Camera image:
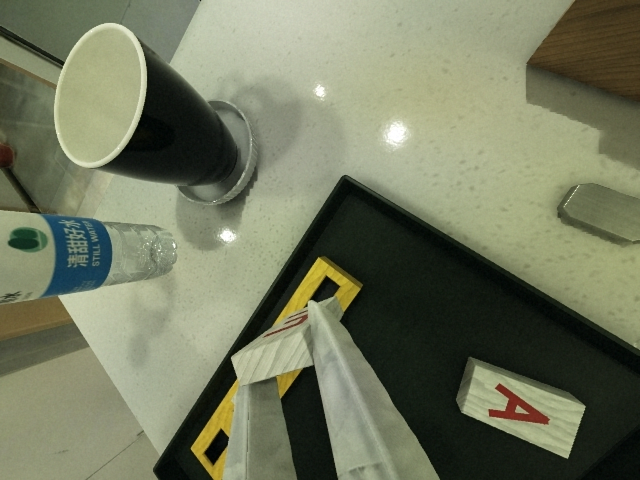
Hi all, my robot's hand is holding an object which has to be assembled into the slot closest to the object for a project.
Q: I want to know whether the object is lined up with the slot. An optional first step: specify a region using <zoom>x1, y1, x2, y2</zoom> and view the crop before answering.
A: <zoom>260, 270, 390, 400</zoom>
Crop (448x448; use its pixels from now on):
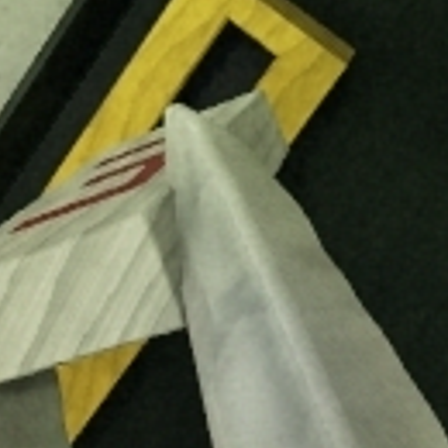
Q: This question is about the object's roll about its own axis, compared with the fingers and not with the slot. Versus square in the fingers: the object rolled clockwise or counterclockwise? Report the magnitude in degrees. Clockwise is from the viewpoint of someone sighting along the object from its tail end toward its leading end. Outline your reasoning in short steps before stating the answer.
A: Across its leading end, its midline runs from (181, 118) to (207, 181)
Square in the fingers, that would run from (175, 122) to (214, 178)
So it's rolled about 14° clockwise
Answer: clockwise, 14°
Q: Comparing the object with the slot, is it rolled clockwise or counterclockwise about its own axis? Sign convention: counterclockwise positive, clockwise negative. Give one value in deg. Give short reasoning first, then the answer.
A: Across its leading end, its midline runs from (181, 118) to (207, 181)
Matched to the slot, that would run from (169, 128) to (220, 171)
So it's rolled about 31° clockwise
Answer: -31
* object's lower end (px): (194, 150)
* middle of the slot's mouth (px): (208, 100)
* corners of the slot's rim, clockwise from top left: (226, 17), (278, 57), (189, 182), (141, 141)
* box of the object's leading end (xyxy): [104, 86, 292, 210]
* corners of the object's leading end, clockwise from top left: (104, 148), (264, 86), (292, 151), (128, 210)
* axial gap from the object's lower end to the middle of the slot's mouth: 31.0 mm
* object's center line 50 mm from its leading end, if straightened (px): (57, 287)
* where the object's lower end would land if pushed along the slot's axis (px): (238, 105)
